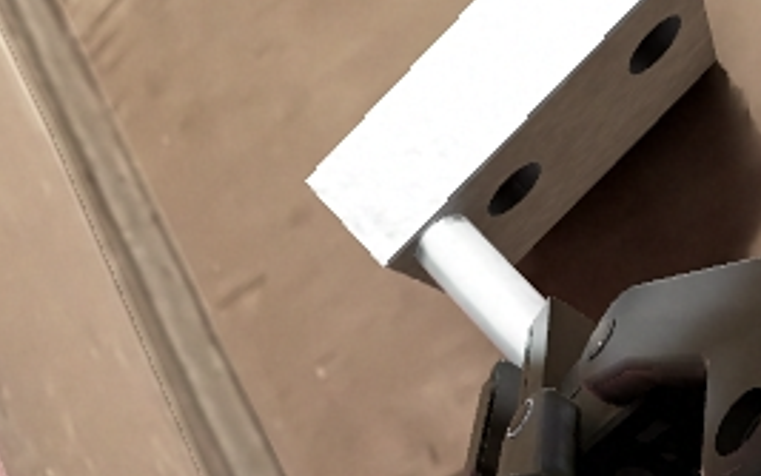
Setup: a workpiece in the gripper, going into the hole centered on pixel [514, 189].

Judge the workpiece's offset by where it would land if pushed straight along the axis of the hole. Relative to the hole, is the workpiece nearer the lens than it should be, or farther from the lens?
Nearer
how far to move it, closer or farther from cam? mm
farther, 10.5 mm
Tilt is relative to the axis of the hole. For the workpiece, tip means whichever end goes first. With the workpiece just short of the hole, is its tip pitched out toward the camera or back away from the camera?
Back away from the camera
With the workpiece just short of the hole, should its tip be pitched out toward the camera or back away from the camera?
Out toward the camera
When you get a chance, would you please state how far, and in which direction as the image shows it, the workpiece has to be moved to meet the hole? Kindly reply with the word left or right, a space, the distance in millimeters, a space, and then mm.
right 16.9 mm
